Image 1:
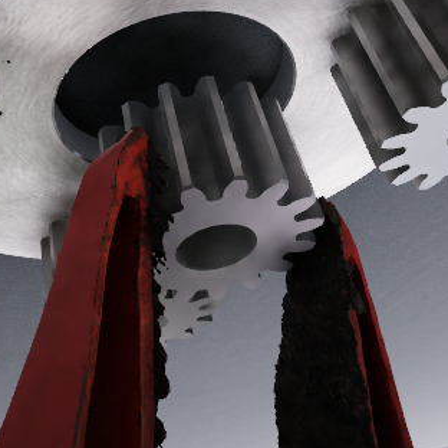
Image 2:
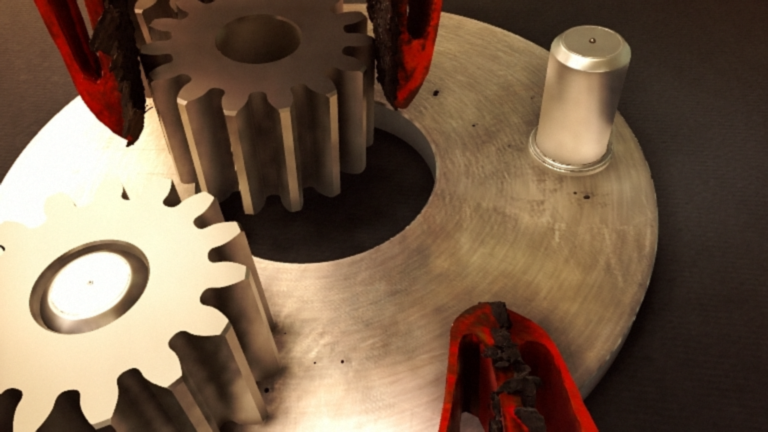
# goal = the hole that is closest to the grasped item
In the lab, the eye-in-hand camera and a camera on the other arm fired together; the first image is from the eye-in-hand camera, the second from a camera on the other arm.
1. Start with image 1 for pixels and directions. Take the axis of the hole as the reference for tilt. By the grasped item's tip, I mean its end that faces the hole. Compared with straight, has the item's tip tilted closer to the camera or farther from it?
Farther from the camera.
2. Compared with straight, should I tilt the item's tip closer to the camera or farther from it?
Closer to the camera.
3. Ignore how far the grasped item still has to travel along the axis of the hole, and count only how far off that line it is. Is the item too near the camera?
No
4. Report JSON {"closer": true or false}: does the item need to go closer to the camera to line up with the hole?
{"closer": true}
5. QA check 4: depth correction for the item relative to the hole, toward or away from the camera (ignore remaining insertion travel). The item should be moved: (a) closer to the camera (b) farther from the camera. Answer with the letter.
a
